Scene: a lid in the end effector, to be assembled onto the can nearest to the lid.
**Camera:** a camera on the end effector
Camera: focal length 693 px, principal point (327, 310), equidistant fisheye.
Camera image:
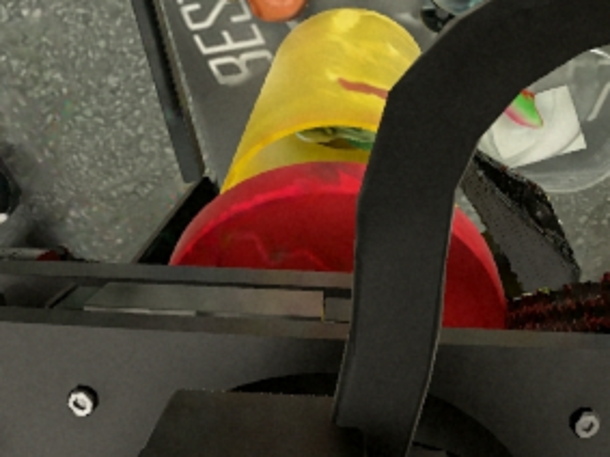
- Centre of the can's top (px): (336, 235)
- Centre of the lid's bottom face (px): (332, 316)
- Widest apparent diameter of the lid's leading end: 336 px
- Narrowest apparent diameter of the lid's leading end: 269 px
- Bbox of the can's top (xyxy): [214, 119, 459, 331]
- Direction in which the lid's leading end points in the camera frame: [0.03, -0.60, 0.80]
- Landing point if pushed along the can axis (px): (338, 207)

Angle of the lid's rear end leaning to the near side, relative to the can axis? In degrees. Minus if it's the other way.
0

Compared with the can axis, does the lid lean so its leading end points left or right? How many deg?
Left, 1°

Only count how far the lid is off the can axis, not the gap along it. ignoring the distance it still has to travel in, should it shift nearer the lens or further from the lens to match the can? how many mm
further from the lens, 10.5 mm

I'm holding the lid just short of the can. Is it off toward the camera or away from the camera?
It's off toward the camera.
